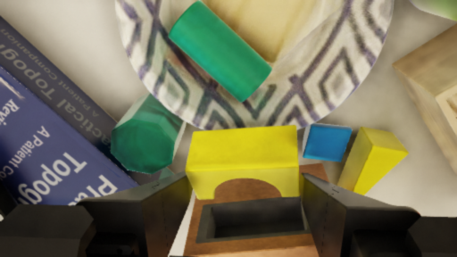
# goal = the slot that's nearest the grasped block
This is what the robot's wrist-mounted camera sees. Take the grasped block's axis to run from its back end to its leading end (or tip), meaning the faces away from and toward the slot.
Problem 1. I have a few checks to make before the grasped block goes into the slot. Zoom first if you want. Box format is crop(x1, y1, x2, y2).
crop(180, 77, 360, 257)
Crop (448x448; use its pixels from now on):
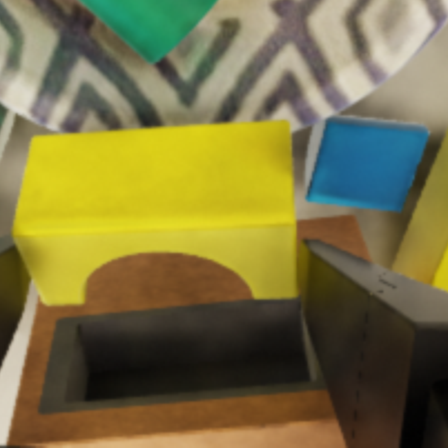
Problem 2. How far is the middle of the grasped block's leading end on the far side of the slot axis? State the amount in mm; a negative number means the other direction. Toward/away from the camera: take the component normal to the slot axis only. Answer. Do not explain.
0.7
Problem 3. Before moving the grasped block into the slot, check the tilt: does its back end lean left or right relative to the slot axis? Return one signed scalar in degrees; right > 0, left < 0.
-2
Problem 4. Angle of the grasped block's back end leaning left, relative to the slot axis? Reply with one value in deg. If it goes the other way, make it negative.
2
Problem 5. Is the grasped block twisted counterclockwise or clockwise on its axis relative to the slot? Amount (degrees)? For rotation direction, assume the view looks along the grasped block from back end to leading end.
clockwise, 5°
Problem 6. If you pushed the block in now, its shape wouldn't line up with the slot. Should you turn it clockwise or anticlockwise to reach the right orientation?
Turn it anticlockwise.
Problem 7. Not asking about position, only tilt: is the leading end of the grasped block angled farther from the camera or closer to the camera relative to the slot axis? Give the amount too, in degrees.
farther, 21°
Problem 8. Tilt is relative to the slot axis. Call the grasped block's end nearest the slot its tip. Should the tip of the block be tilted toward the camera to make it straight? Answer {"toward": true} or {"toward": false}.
{"toward": true}
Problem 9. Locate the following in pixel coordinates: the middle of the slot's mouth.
[187, 349]
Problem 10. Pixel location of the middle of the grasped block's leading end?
[170, 251]
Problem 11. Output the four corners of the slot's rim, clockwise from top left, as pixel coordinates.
[76, 323], [300, 301], [318, 381], [64, 403]
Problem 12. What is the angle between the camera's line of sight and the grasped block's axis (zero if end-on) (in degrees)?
35°
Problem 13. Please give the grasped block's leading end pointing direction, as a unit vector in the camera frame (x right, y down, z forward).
[0.18, 0.67, 0.72]
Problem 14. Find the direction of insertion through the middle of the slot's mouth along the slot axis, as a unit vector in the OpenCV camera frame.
[0.16, 0.89, 0.43]
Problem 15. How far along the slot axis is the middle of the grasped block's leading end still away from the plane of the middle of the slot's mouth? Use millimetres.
30.4 mm
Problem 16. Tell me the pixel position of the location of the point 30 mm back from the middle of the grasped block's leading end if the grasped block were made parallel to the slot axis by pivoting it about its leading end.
[153, 144]
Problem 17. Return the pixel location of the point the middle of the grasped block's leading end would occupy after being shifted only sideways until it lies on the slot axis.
[172, 253]
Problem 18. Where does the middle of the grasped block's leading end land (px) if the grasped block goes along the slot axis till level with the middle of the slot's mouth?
[186, 348]
